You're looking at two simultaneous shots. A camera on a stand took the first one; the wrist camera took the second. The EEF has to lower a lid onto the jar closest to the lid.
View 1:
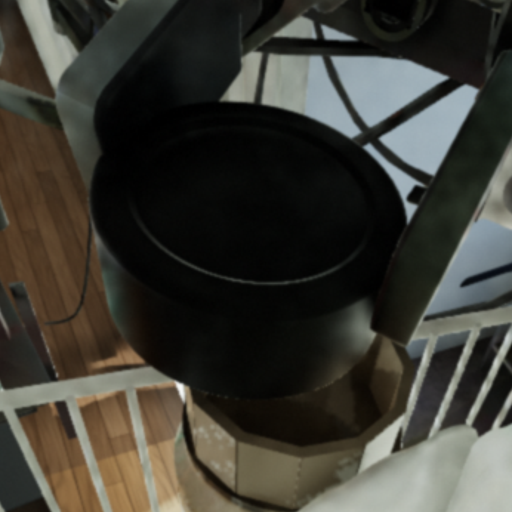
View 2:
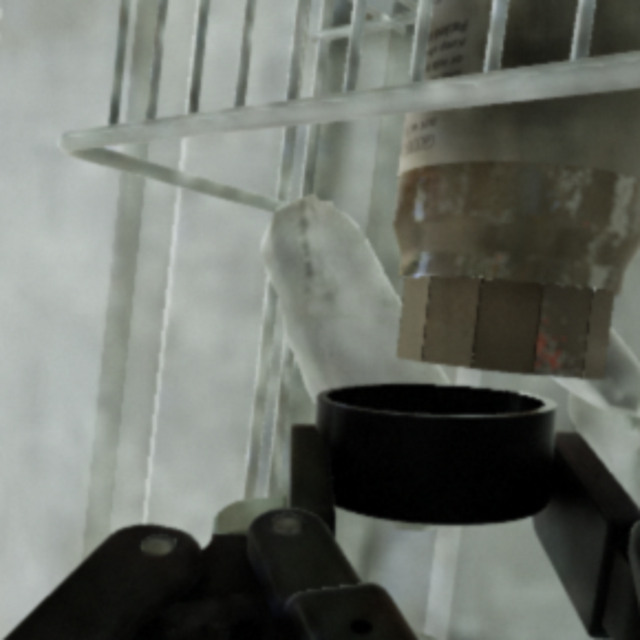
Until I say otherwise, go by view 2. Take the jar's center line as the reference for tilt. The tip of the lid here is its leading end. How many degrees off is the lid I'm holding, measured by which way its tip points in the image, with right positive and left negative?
-4°

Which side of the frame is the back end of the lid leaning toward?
Right

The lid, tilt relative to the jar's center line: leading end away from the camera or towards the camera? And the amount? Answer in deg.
Towards, 4°

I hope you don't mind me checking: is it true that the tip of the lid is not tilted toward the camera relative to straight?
No

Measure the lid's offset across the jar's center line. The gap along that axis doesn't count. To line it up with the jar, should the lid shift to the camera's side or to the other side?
the other side

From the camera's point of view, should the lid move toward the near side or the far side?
Toward the far side.
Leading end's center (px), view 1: (247, 290)
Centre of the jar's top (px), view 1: (300, 360)
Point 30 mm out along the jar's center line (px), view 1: (320, 200)
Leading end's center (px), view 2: (433, 398)
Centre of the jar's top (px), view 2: (496, 368)
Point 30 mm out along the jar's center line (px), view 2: (477, 519)
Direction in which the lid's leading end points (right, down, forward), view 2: [0.01, -0.99, -0.12]
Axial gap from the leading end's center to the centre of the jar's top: 6.7 mm
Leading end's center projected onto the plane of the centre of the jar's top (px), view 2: (437, 363)
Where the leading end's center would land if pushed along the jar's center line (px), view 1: (247, 319)
